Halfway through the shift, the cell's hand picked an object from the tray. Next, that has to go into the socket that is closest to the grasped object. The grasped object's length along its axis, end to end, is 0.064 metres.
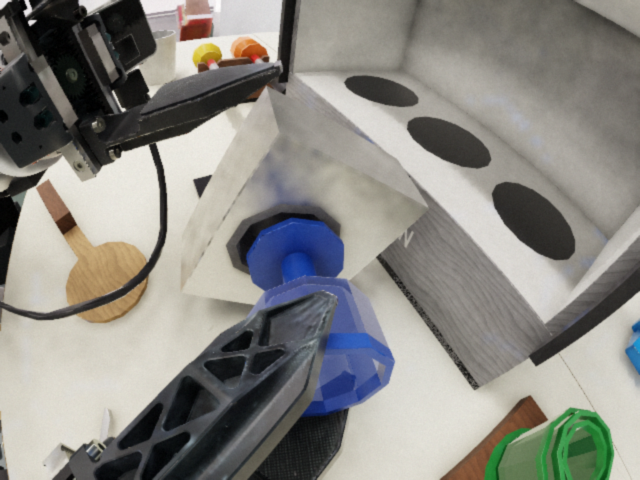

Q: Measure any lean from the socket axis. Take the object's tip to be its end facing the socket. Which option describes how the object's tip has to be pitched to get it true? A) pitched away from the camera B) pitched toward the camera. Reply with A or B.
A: B
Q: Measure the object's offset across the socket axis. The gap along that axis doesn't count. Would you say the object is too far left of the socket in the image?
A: No
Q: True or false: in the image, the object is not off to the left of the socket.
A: True
